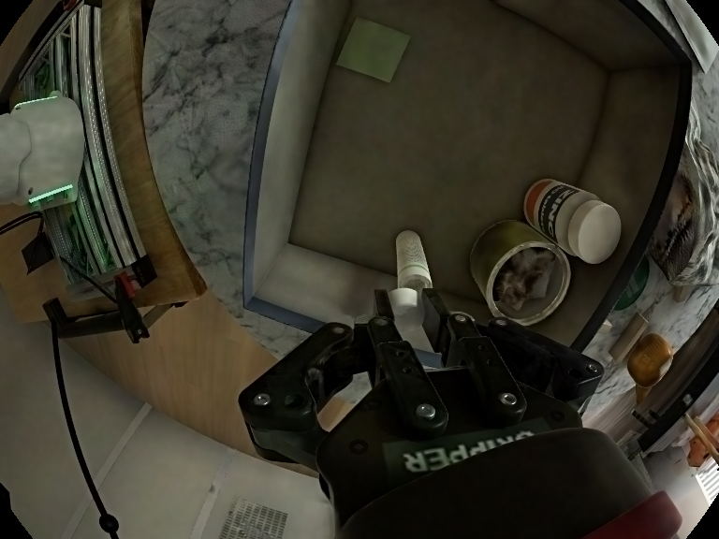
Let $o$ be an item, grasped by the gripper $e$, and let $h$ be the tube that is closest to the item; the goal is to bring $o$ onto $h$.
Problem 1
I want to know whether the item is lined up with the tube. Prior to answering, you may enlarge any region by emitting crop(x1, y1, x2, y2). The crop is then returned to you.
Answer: crop(330, 250, 440, 360)
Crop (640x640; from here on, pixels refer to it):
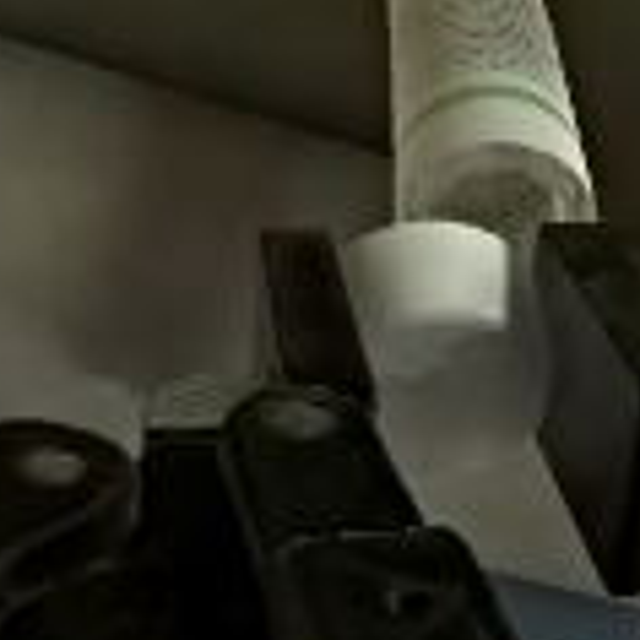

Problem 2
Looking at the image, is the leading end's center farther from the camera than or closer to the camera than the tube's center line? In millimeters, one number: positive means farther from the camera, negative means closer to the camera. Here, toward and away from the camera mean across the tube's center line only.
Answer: -3.9

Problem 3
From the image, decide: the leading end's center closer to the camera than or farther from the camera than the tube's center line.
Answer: Closer

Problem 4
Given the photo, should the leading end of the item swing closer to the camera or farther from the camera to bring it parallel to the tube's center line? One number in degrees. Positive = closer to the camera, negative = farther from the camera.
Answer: -10
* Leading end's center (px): [421, 309]
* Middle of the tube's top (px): [497, 230]
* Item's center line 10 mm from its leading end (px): [434, 374]
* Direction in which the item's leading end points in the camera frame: [-0.01, -0.56, 0.83]
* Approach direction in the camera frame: [0.09, -0.43, 0.90]
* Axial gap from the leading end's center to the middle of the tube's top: 21.7 mm
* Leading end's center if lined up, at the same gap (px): [512, 330]
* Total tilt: 11°
